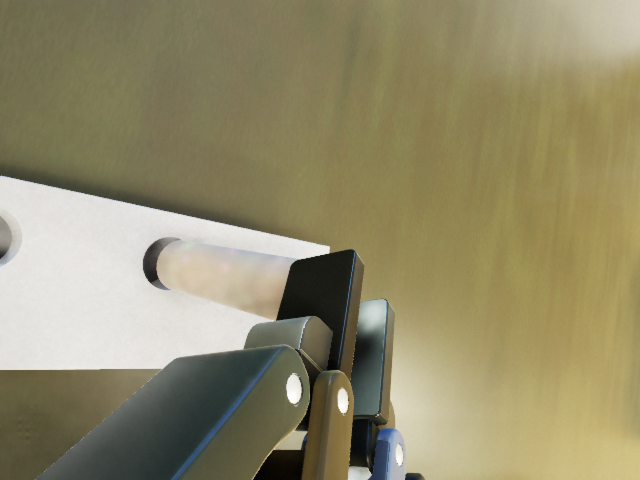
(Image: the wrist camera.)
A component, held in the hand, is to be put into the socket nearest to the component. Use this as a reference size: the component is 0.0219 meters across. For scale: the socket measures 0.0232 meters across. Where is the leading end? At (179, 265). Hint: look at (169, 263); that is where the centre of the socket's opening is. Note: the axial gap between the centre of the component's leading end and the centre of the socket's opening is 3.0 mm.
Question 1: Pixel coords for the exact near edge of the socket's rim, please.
(142, 260)
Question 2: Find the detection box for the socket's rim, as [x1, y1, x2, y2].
[142, 236, 195, 290]
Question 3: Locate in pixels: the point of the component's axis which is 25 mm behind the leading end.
(214, 273)
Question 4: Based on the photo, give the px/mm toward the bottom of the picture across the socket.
2.3
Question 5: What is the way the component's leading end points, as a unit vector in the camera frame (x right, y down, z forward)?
[-0.75, -0.09, 0.66]
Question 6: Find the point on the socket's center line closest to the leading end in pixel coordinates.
(172, 263)
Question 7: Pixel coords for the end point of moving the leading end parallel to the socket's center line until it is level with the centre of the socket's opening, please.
(177, 264)
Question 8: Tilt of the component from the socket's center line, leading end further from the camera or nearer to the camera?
Nearer
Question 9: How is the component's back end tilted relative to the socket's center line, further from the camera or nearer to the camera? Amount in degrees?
10° further
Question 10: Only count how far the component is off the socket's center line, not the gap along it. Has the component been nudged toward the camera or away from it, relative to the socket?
Away from it
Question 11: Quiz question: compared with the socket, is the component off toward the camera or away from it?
Away from it
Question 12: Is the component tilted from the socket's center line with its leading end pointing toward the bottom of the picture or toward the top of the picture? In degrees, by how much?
4° up
